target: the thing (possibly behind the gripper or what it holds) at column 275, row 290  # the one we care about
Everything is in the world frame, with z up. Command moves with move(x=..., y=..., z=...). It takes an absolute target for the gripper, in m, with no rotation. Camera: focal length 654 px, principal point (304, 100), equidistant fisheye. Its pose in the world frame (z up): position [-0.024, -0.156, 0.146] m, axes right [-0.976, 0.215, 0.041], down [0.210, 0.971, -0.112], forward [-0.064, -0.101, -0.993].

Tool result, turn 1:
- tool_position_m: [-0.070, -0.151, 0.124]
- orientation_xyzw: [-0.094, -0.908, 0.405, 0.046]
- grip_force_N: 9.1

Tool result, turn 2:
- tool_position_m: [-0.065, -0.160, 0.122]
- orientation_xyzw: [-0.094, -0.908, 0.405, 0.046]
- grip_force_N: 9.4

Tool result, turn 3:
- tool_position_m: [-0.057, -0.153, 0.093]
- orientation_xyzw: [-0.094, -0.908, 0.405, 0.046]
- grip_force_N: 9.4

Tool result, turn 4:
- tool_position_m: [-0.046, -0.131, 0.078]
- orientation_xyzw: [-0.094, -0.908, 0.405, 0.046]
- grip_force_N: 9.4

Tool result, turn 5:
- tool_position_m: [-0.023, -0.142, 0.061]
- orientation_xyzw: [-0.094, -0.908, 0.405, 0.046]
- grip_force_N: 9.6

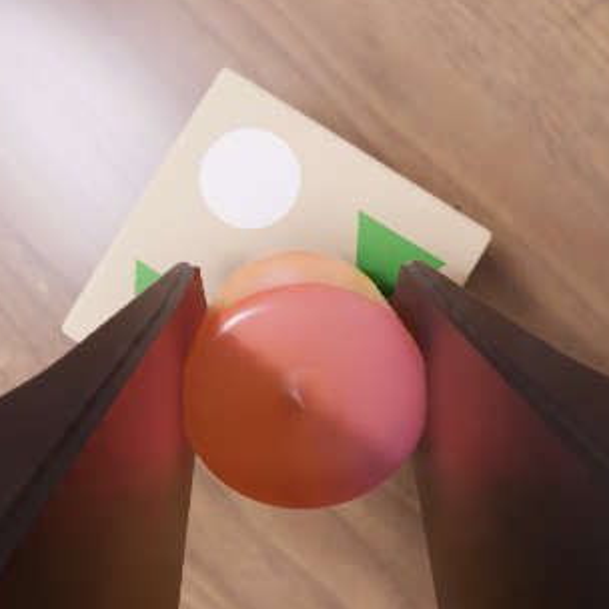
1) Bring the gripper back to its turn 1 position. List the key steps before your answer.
Now at [-0.023, -0.142, 0.061]
Move by [-0.047, -0.009, 0.063]
x: -0.023 - 0.047 = -0.070
y: -0.142 - 0.009 = -0.151
z: 0.061 + 0.063 = 0.124
Answer: move(x=-0.070, y=-0.151, z=0.124)
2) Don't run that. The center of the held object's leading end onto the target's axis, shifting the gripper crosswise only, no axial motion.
move(x=-0.021, y=-0.150, z=0.061)
